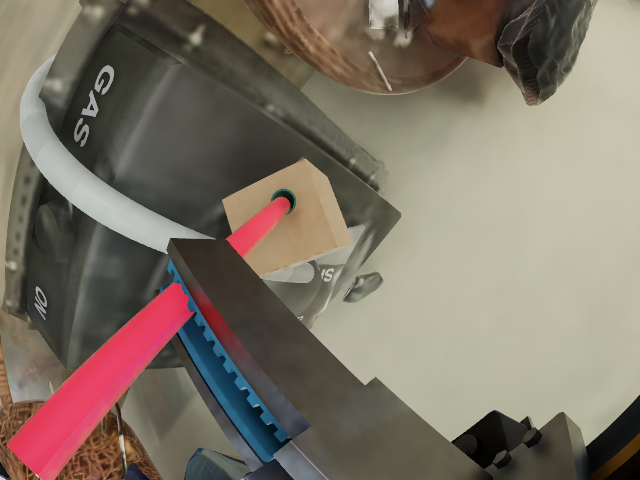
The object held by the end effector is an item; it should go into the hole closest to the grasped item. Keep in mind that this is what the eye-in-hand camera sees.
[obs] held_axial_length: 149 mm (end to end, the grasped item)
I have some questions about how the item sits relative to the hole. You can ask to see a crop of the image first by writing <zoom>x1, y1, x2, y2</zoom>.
<zoom>240, 160, 340, 260</zoom>
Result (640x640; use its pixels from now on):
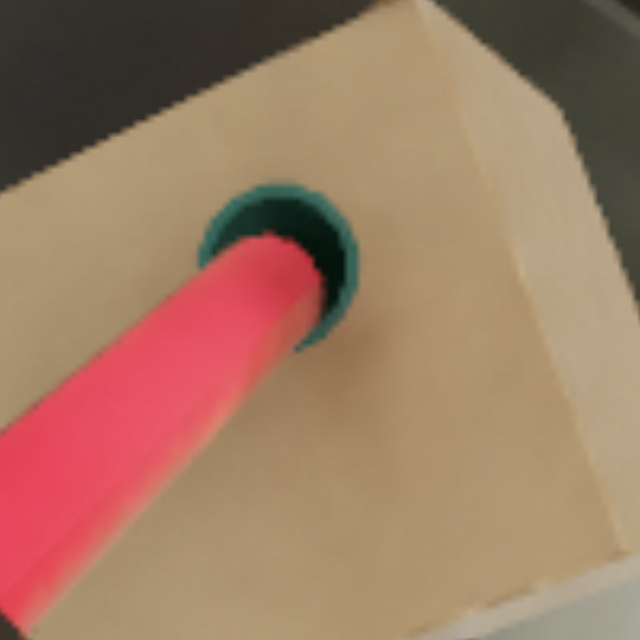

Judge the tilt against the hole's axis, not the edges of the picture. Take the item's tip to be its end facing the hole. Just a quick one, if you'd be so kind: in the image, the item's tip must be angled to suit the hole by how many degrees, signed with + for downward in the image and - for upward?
+15°

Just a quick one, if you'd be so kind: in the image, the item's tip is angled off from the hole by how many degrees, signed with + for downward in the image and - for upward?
-15°

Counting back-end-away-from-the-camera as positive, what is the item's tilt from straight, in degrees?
-13 degrees

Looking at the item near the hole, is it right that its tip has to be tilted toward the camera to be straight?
Yes

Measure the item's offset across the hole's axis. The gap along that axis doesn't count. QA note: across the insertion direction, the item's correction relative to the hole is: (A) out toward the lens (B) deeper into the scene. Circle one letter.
B

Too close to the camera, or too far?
Too close.

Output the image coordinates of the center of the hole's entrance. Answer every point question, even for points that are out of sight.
(276, 268)

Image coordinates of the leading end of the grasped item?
(265, 293)

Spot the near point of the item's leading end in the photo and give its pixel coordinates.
(323, 306)

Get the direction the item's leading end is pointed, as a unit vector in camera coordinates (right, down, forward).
[0.12, -0.32, 0.94]

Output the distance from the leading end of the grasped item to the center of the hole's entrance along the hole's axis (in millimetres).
4.1 mm

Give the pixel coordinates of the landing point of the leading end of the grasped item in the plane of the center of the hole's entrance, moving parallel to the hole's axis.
(284, 298)
